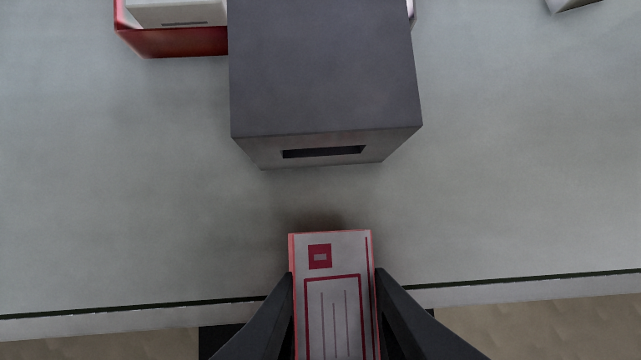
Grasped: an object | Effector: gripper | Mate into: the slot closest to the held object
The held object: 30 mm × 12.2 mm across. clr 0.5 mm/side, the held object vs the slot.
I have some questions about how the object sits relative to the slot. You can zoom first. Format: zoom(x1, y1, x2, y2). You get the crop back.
zoom(140, 20, 480, 360)
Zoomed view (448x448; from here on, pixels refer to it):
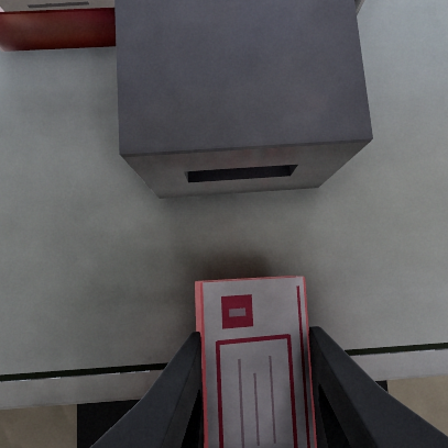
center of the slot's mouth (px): (240, 173)
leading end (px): (248, 278)
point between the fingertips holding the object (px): (256, 345)
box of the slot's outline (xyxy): [183, 164, 298, 182]
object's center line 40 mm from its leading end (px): (256, 425)
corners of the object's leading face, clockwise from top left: (194, 281), (289, 275), (305, 276), (200, 282)
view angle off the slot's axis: 76 degrees
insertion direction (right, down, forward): [-0.08, -0.99, 0.15]
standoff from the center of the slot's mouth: 29.8 mm
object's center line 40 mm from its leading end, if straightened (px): (260, 426)
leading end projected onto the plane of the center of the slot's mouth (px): (240, 179)
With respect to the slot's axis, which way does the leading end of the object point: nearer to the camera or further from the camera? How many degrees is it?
nearer, 1 degree
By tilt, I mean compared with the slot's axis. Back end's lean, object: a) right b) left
b
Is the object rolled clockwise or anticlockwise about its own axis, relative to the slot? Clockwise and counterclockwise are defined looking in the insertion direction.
clockwise
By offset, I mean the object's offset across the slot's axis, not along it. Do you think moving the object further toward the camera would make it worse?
No
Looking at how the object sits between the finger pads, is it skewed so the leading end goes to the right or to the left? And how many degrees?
0 degrees
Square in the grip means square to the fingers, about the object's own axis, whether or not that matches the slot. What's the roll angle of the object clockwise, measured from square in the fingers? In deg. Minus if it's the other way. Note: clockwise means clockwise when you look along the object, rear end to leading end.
15
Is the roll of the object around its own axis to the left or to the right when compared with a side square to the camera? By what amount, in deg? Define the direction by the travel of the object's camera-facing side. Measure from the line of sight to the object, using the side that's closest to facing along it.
right, 15 degrees
